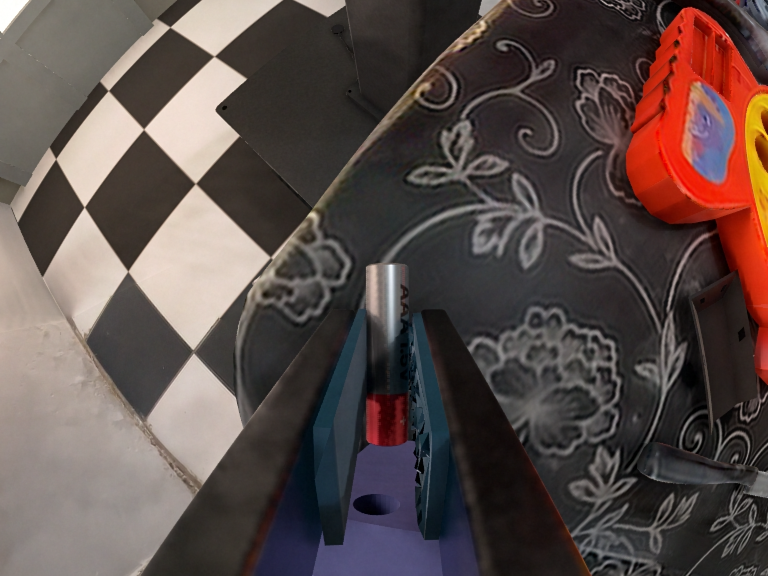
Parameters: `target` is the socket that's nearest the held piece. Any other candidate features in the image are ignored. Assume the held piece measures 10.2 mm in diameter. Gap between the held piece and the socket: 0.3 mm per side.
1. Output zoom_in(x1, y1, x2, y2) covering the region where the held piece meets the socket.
zoom_in(210, 270, 490, 550)
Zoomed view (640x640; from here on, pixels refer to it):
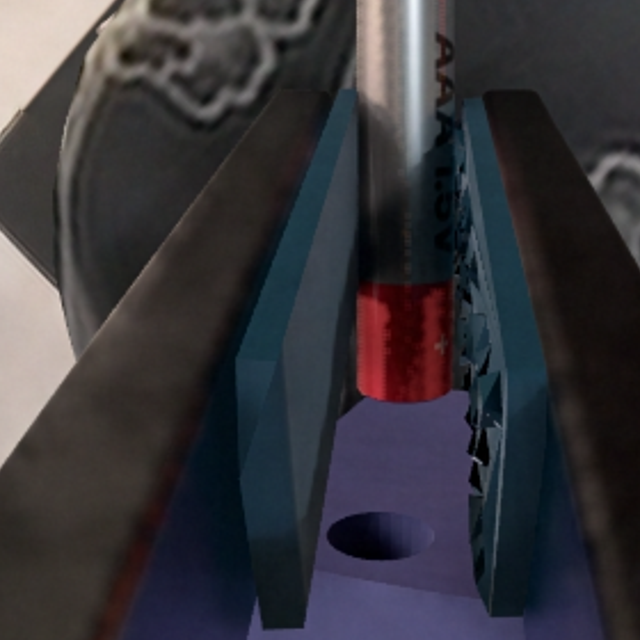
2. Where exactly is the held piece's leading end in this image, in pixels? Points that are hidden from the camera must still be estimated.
[405, 398]
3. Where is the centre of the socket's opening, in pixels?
[380, 535]
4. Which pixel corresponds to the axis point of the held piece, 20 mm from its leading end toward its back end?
[405, 218]
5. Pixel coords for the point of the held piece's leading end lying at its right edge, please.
[452, 398]
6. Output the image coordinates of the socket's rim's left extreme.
[326, 533]
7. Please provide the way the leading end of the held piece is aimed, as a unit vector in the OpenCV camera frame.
[0.00, 1.00, -0.07]
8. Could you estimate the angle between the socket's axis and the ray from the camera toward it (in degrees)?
61
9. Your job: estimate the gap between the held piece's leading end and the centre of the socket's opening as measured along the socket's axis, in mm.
12
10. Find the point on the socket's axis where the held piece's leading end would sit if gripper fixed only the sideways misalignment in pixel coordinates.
[380, 428]
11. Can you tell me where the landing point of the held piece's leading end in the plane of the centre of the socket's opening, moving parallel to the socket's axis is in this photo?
[403, 498]
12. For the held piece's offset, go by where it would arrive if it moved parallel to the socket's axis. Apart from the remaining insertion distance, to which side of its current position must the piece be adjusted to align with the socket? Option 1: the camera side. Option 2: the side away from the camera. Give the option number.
1
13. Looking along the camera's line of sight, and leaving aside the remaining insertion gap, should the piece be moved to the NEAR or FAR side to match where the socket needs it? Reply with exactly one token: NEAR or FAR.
NEAR
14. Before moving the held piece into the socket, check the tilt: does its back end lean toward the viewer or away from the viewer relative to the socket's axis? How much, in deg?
0°
